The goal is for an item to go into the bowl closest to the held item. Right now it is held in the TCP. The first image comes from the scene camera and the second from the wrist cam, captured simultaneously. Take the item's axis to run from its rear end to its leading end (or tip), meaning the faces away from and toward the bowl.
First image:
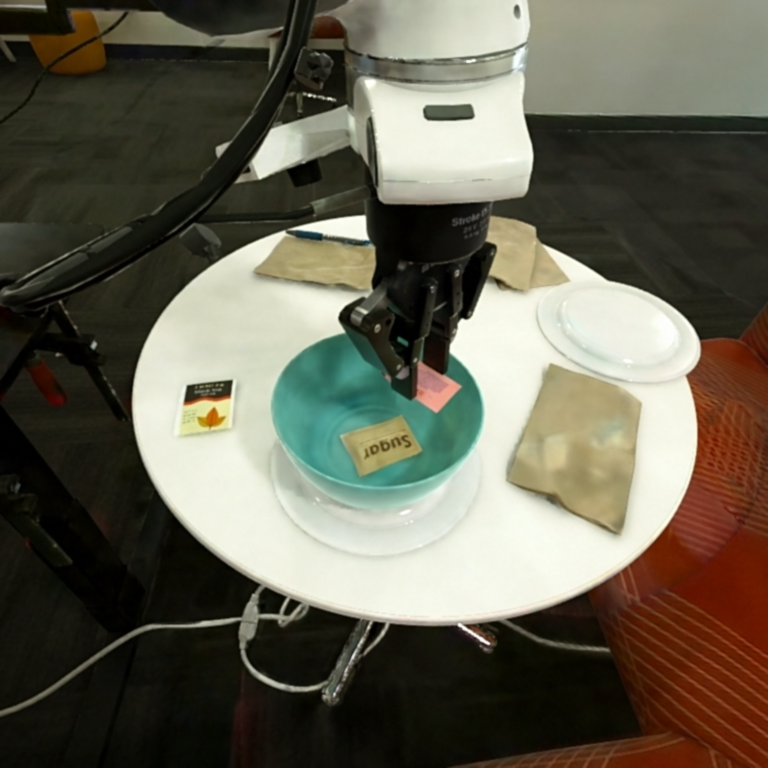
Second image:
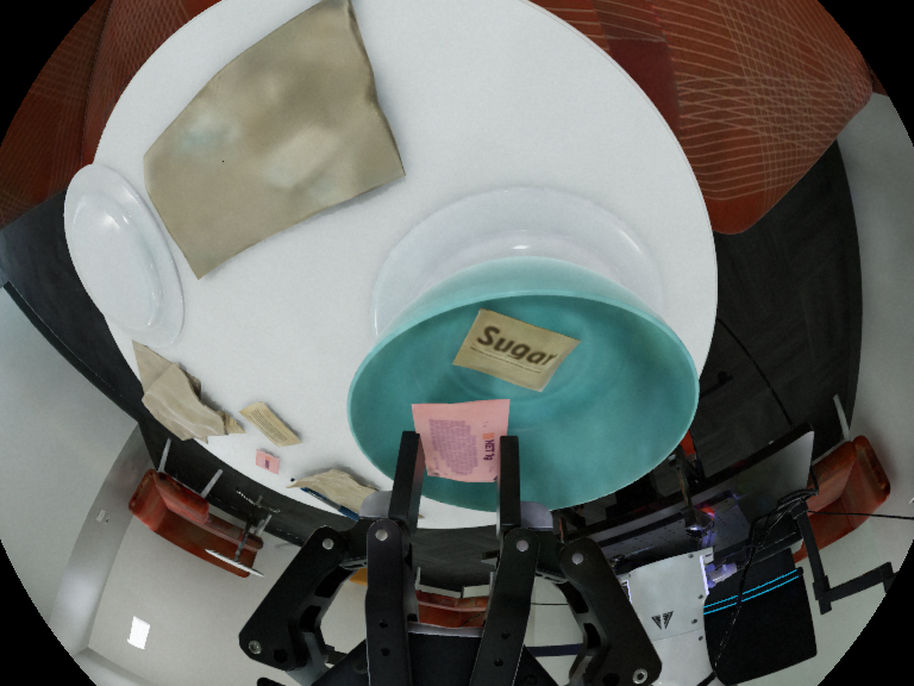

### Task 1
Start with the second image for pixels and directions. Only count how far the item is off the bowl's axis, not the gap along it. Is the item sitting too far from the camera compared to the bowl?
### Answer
No
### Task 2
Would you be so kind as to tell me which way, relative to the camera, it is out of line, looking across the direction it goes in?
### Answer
Toward the camera
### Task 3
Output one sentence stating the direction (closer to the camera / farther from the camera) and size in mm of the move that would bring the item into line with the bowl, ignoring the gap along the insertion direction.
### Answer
Move it 22 mm farther from the camera.
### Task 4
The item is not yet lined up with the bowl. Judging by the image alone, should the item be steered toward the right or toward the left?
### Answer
Toward the right
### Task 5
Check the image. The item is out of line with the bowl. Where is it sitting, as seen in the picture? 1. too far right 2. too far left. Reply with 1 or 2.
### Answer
2
